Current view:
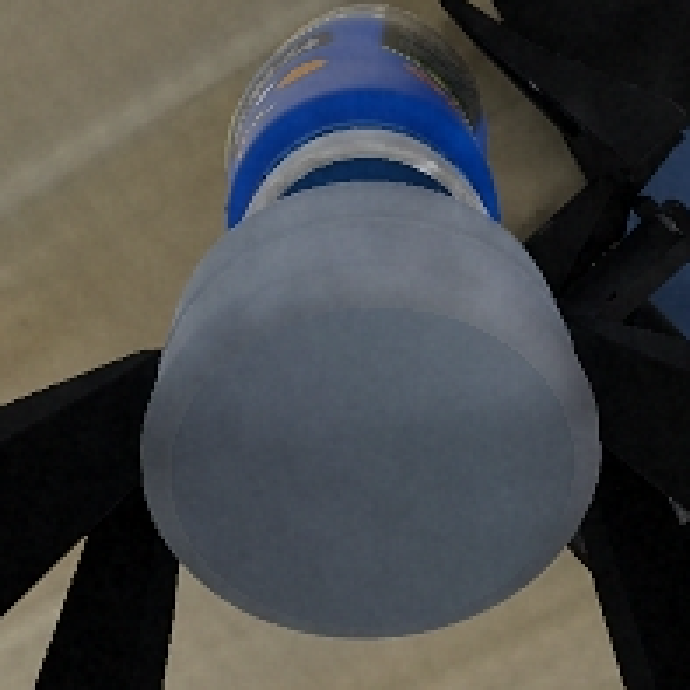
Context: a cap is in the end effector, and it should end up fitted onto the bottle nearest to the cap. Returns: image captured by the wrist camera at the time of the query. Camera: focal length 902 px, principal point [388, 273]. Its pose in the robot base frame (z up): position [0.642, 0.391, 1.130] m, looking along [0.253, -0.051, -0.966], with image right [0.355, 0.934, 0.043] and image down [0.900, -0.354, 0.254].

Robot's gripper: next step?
Tilt the cap's back end 12° toward the viewer, pivoting on its leading end. Shift the cap 3 mm toward the viewer. Then slide it straight on.

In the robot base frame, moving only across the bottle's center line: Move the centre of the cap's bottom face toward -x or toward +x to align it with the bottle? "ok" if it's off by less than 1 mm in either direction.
-x

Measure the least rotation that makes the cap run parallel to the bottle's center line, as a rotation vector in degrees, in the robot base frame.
[-4, -12, 0]

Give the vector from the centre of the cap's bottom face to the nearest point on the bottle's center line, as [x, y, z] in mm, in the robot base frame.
[-2.8, 1.6, 0.0]

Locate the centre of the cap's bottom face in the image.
[367, 359]

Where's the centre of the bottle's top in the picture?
[367, 272]

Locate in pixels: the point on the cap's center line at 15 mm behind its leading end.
[372, 447]

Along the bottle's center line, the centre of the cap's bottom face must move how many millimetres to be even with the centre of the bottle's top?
Hard to tell when looking along the axis: roughly 15 to 28 mm. A look from the side would settle it.

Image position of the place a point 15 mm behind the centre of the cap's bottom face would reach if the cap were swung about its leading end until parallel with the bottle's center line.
[370, 416]

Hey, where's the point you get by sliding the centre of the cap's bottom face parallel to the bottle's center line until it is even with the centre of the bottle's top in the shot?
[363, 296]

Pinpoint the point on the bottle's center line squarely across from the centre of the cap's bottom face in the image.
[371, 330]
